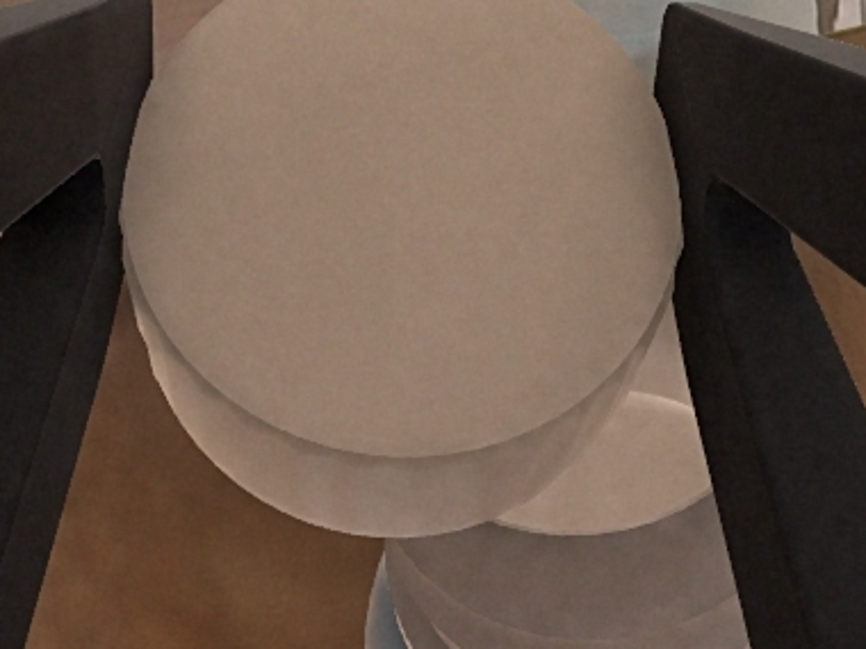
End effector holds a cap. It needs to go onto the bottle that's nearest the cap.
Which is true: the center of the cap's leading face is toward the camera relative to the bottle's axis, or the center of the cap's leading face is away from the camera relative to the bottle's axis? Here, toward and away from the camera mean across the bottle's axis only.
away
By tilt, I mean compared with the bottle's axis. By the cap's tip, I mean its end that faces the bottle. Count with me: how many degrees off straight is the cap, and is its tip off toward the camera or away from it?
24 degrees, away from the camera.
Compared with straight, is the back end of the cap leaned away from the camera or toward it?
Toward the camera
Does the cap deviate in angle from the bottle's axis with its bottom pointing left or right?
left
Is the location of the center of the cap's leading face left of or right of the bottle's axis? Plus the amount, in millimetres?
left, 12.6 mm
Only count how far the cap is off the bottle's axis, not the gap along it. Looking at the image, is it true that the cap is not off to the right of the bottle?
Yes
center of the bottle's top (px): (572, 341)
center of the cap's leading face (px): (397, 243)
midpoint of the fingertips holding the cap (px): (406, 69)
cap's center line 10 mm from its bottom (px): (403, 177)
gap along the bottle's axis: 11.2 mm
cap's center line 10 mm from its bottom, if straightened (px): (374, 140)
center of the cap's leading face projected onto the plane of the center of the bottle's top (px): (421, 352)
